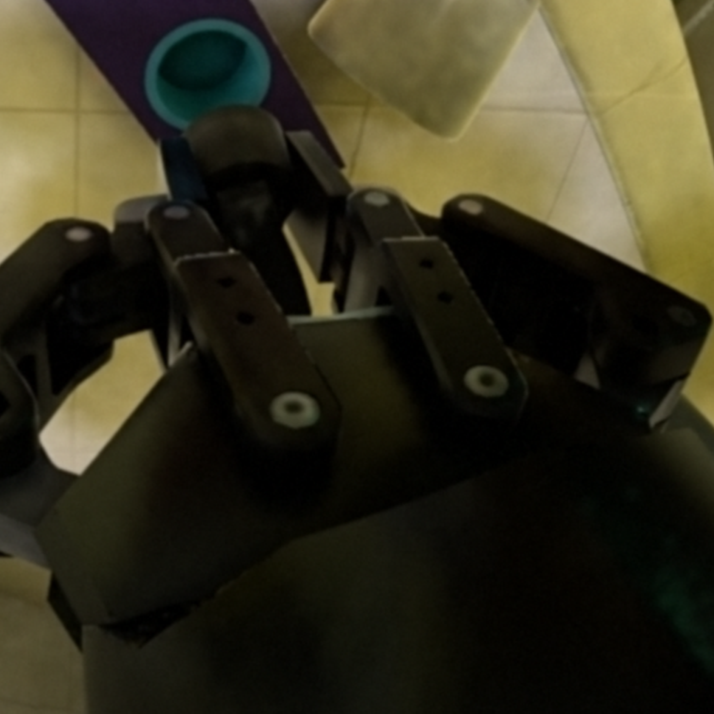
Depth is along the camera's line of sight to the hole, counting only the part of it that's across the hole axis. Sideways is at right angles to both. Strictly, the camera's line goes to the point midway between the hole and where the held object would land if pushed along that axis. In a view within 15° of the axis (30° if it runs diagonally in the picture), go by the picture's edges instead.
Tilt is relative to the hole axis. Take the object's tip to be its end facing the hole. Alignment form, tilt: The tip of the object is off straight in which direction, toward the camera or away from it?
The tip is off straight by 9° toward the camera.

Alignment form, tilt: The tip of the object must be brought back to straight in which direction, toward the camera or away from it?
The tip must be brought back 9° away from the camera.

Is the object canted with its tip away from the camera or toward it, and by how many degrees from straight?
Tip toward the camera, 9°

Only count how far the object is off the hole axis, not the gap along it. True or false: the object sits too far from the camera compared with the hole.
True

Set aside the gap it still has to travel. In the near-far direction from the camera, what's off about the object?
It's too far from the camera.

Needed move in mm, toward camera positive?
5.0 mm
